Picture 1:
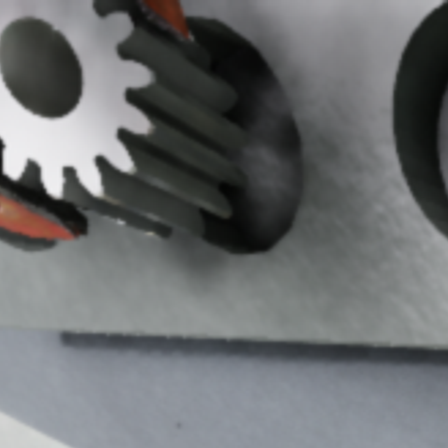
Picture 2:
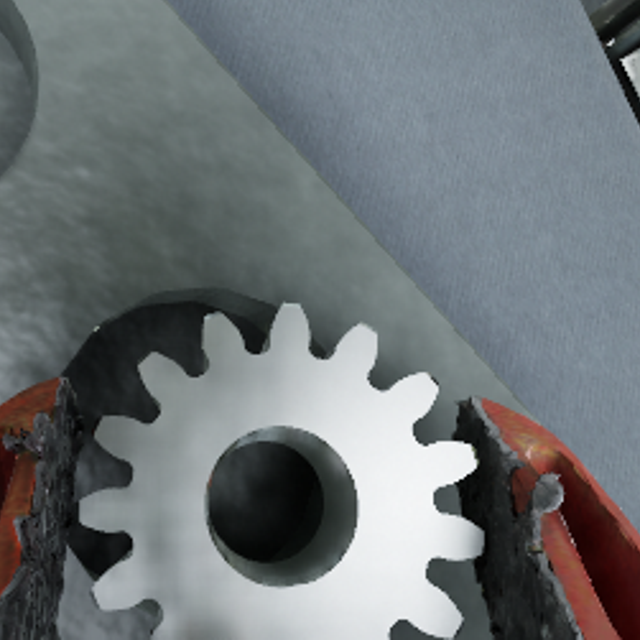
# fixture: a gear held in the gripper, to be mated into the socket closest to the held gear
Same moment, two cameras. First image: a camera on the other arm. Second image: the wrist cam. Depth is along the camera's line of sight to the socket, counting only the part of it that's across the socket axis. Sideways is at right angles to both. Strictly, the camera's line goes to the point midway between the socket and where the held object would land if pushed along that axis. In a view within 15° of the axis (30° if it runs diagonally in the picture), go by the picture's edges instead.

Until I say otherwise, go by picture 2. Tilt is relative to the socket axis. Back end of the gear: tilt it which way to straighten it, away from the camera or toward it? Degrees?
Away from the camera, 15°
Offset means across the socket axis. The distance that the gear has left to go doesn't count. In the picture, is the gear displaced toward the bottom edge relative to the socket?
Yes
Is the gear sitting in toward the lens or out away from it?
out
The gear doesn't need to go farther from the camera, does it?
No, it doesn't.
